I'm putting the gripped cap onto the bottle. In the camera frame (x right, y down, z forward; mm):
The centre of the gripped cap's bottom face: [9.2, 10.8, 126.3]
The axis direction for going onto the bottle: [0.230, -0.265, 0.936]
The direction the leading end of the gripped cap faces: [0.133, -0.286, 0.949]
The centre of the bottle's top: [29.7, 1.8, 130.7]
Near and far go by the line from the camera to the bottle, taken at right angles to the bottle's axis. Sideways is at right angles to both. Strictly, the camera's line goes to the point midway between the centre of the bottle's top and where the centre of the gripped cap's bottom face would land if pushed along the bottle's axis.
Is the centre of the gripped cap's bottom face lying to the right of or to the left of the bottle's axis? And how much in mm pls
16 mm left
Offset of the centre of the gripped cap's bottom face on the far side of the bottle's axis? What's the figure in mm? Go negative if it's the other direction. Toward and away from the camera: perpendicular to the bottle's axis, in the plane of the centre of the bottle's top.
11
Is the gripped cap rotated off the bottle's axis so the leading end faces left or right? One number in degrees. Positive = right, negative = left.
-6
